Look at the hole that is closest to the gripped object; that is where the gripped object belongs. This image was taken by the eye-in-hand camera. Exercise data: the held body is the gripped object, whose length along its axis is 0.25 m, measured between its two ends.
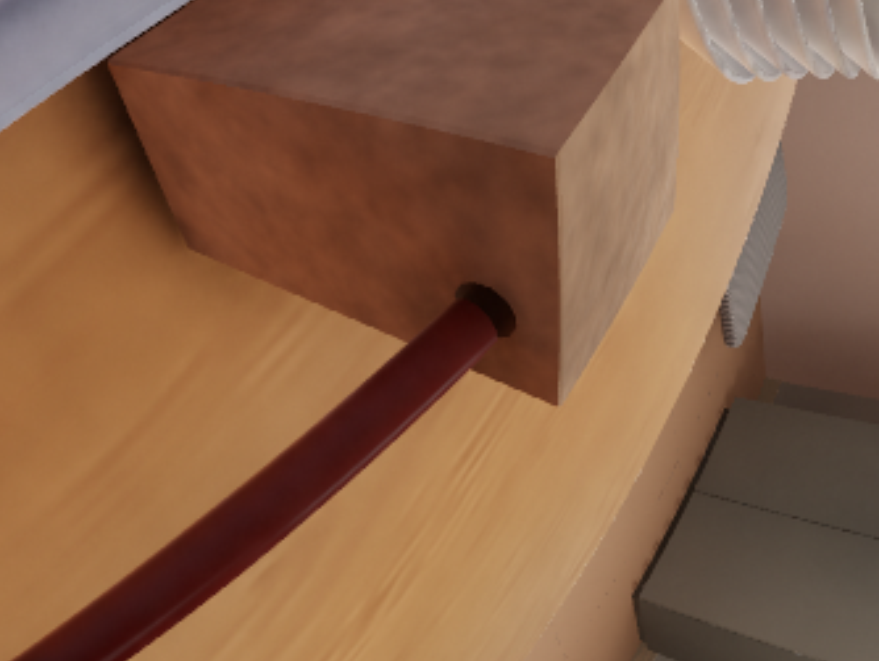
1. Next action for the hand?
Tilt the gripped object's back end 8° right and 5° towards the camera, pivoting on its leading end. Then push it straight in.
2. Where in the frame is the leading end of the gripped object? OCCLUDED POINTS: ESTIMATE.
[474, 322]
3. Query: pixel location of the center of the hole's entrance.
[485, 310]
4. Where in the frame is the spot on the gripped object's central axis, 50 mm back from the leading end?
[93, 643]
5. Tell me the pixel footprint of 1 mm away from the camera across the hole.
5.3
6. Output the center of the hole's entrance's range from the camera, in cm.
8.6 cm
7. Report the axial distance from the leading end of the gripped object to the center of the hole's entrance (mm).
2 mm
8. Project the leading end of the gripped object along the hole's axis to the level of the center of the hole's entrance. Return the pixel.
[485, 308]
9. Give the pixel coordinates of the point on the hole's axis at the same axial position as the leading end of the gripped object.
[473, 325]
